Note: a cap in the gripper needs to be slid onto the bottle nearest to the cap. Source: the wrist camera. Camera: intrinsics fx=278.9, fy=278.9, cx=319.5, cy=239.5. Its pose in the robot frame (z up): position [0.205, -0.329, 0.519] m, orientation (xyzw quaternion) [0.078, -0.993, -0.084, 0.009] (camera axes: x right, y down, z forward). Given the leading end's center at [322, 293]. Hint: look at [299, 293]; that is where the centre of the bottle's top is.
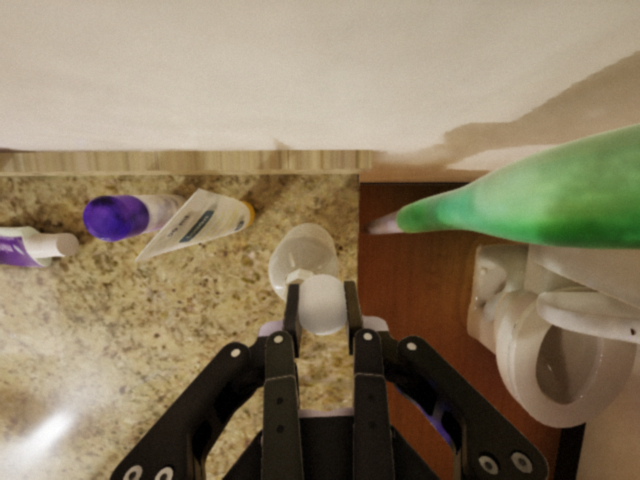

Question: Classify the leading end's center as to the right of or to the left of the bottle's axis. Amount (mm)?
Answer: right, 13.8 mm

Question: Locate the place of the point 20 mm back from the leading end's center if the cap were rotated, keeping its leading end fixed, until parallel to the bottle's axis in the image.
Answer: [322, 307]

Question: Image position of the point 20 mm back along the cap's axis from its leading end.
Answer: [322, 316]

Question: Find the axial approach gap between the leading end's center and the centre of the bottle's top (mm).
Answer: 6.4 mm

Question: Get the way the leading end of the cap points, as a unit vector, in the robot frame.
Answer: [0.05, -0.29, -0.96]

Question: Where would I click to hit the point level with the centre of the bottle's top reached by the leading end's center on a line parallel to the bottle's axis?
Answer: [322, 290]

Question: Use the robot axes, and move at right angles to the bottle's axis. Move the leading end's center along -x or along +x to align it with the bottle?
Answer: +x

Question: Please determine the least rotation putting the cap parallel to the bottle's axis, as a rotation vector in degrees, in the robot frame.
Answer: [17, 3, 0]

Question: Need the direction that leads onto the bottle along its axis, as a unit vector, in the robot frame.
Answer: [0.00, 0.00, -1.00]

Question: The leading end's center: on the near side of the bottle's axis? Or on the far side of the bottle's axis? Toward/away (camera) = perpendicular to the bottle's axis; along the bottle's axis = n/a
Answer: near side

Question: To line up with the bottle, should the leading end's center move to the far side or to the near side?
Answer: far side

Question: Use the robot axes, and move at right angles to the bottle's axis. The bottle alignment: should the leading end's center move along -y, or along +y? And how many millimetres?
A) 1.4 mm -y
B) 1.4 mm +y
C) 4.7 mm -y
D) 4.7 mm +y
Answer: D

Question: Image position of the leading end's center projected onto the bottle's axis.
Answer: [299, 297]

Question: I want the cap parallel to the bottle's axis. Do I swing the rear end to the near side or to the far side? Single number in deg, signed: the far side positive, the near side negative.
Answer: -17

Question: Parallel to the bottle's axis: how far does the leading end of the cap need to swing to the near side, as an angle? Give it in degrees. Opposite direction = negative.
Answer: -17
